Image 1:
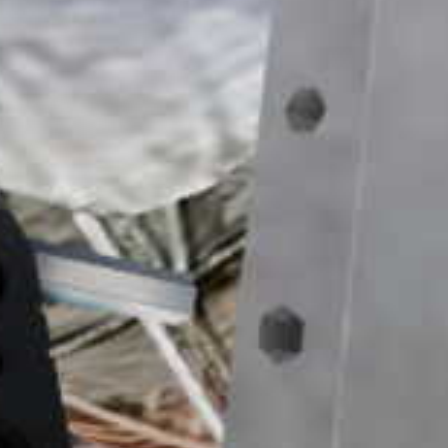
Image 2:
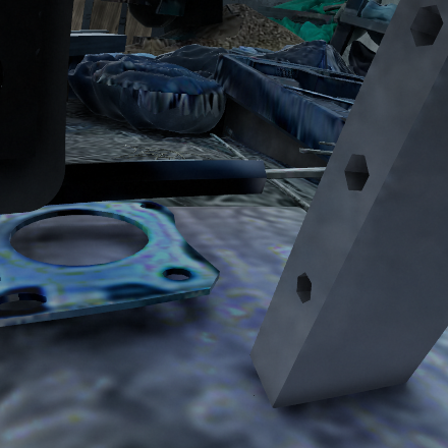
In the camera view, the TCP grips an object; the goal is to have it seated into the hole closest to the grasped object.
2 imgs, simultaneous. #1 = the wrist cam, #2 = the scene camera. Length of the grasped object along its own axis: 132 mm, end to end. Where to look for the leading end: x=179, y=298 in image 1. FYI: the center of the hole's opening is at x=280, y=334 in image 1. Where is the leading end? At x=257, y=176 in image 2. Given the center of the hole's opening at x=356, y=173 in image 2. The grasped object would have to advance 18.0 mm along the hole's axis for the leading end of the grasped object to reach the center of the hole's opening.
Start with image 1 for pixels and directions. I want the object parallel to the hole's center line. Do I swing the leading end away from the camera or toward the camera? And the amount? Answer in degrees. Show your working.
If it were straight, the object would be seen about 43° from end-on
It's seen about 48° from end-on
Its back end leans 48 - 43 = 5° away from the camera, so its leading end points toward the camera
Answer: away, 5 degrees
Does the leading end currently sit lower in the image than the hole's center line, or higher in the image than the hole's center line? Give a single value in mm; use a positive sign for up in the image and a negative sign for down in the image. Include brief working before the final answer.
Leading end at x=179, y=298, hole at x=280, y=334
Gap along the axis ≈ 18.0 mm
Pushed straight in, it lands at x=281, y=319
Its miss has a component of 15.0 px up in the image
Scale that way ≈ 8.36 px/mm
Offset = 15.0 / 8.36 = 1.8 mm
Answer: 1.8
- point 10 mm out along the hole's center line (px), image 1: x=225, y=323
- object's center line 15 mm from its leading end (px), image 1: x=77, y=276
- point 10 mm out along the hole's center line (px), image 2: x=305, y=169
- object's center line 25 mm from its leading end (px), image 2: x=98, y=181
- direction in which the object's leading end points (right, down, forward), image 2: [0.79, -0.12, 0.60]
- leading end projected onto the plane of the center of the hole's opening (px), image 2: x=352, y=181
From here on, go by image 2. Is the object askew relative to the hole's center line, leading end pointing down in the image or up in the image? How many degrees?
up, 3 degrees
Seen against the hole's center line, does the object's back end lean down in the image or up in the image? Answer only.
down
